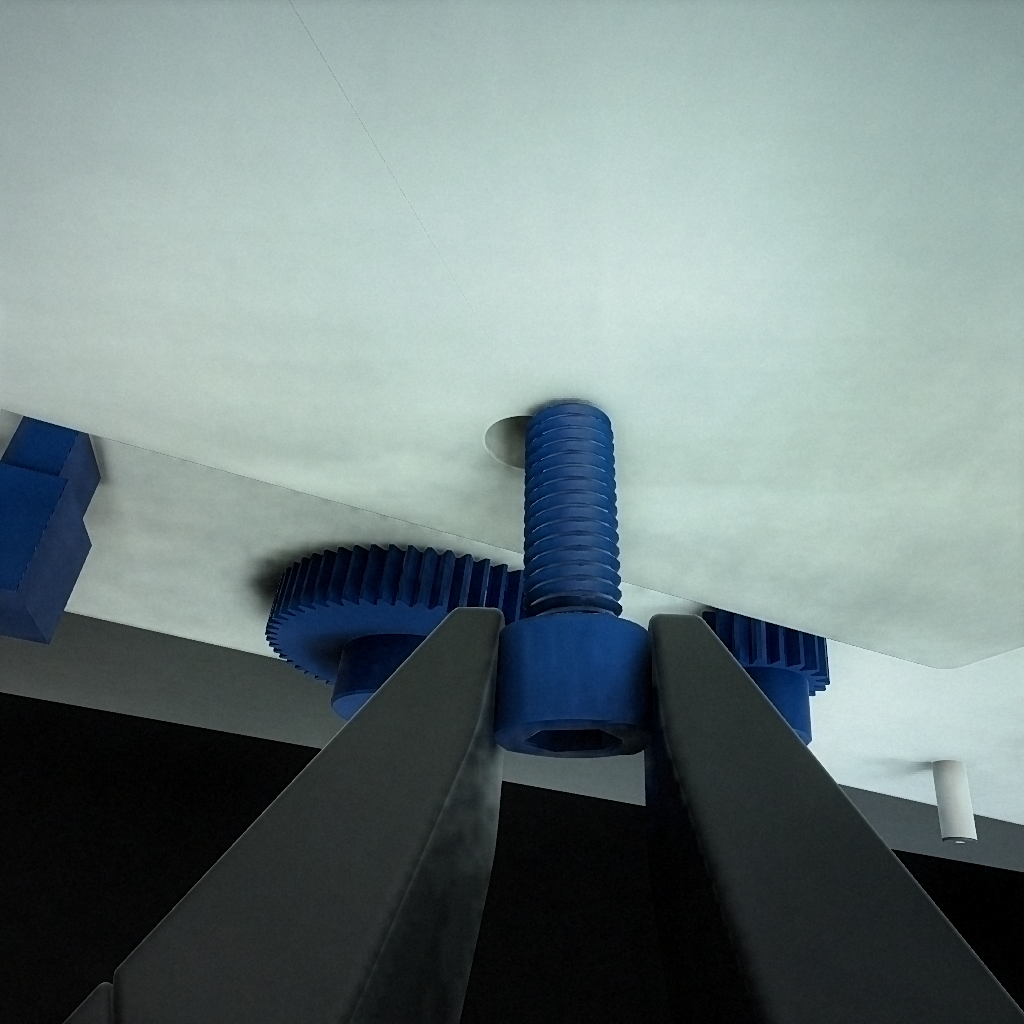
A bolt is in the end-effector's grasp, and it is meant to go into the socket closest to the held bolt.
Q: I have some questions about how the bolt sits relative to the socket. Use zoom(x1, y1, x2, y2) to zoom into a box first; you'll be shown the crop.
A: zoom(380, 300, 970, 890)
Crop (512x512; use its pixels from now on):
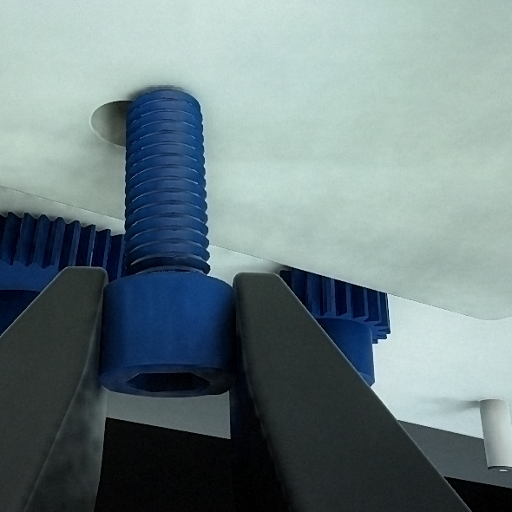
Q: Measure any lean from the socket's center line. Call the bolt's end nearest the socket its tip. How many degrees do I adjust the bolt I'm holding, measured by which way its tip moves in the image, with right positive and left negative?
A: 6°
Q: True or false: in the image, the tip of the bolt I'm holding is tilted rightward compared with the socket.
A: False
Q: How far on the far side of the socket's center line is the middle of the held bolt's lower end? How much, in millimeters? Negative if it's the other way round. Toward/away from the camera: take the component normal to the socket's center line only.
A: -4.6
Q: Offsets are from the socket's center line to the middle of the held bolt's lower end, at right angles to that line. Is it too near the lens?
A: Yes
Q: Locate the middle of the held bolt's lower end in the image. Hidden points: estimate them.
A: [164, 112]
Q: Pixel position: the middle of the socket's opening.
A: [131, 126]
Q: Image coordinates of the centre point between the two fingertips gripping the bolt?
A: [183, 292]
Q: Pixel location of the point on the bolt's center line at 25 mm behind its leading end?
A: [168, 344]
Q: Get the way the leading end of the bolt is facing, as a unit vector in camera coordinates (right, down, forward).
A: [0.02, -0.88, 0.48]
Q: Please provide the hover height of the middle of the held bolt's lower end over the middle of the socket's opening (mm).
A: 1.0 mm
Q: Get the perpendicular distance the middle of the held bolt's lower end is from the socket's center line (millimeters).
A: 5.7 mm
